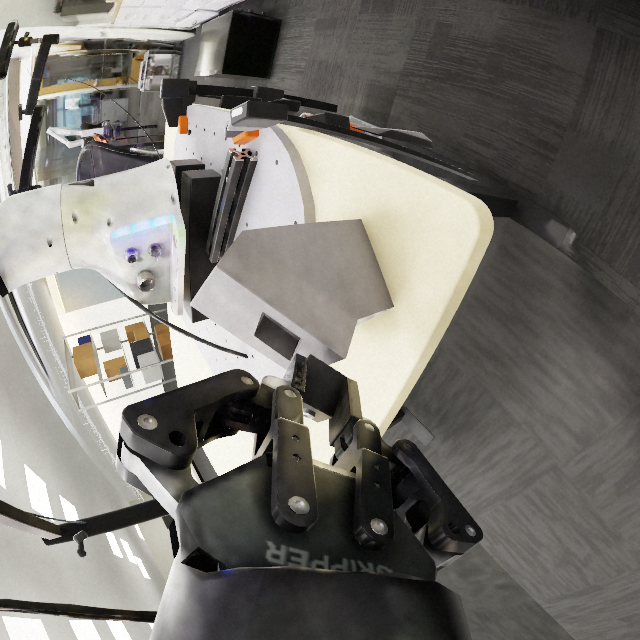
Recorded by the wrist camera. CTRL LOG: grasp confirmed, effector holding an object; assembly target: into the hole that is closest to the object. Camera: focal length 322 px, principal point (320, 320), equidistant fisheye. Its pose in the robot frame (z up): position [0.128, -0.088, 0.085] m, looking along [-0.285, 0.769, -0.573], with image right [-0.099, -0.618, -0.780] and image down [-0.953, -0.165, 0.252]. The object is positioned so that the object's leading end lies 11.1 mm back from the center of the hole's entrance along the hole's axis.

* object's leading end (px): (321, 371)
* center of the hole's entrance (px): (277, 338)
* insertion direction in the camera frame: [0.29, -0.76, 0.59]
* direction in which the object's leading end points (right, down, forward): [0.32, -0.80, 0.50]
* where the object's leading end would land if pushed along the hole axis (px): (327, 355)
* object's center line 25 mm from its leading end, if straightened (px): (308, 410)
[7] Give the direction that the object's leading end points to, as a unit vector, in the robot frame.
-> [0.59, 0.32, -0.74]
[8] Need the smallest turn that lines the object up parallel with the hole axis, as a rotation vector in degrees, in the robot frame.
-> [3, 3, 4]
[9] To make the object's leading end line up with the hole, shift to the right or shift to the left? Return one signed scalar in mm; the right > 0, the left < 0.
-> -31
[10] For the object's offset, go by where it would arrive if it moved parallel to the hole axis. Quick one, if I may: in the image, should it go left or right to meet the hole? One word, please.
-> left
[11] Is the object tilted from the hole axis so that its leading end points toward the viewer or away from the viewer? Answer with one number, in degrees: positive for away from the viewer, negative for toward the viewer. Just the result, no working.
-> -5.6
